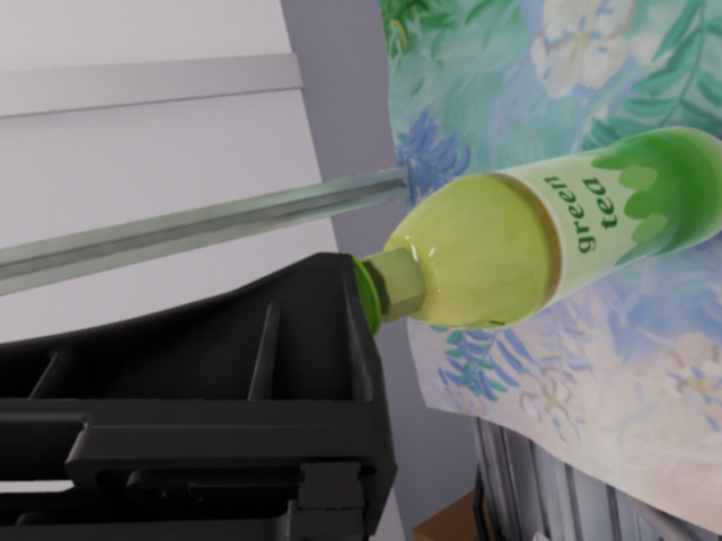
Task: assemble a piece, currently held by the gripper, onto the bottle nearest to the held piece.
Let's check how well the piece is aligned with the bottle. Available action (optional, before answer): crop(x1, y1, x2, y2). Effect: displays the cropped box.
crop(300, 220, 440, 360)
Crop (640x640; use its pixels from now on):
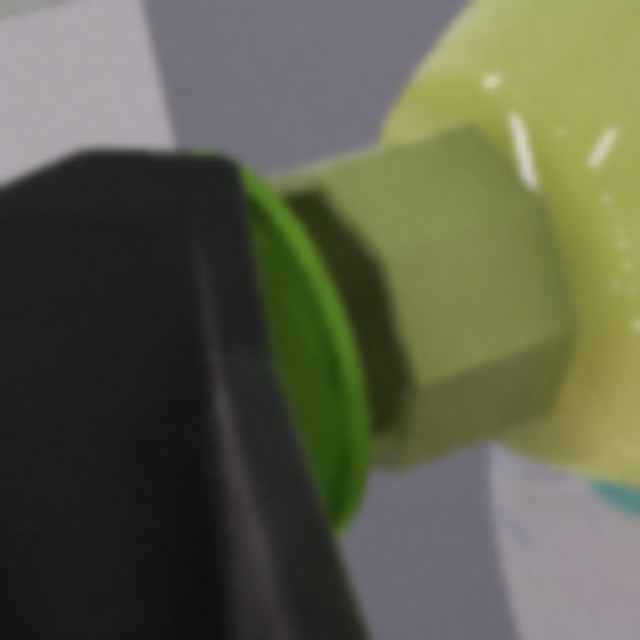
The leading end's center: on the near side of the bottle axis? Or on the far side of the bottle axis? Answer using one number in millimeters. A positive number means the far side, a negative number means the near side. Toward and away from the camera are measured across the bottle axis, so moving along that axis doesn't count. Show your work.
Leading end at [246, 351], bottle at [326, 323]
Gap along the axis ≈ 7.6 mm
Pushed straight on, it lands at [327, 323]
Its miss has a component of 0.7 px to the near side
Scale that way ≈ 5.31 px/mm
Offset = 0.7 / 5.31 = 0.1 mm
So: -0.1
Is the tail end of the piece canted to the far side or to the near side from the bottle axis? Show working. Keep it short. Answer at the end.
If it were straight, the piece would be seen about 67° from end-on
It's seen about 62° from end-on
Its tail end leans 67 - 62 = 5° to the near side, so its leading end points to the far side
So: near side
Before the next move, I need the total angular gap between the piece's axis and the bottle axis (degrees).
5
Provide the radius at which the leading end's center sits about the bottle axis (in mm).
0.1
